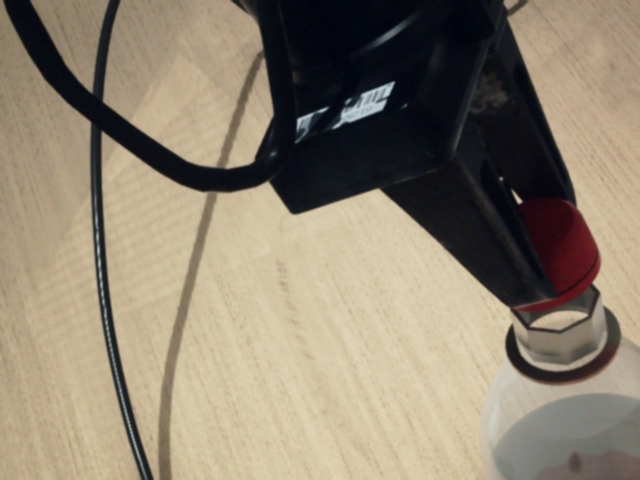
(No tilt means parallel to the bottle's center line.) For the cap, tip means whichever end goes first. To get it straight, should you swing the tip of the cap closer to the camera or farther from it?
farther
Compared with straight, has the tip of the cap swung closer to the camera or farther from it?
closer
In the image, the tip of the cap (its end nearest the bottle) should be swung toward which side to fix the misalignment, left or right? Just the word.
left
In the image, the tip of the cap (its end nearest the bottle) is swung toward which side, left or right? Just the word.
right
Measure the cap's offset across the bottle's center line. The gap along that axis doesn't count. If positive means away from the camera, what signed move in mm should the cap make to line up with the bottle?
-5.9 mm
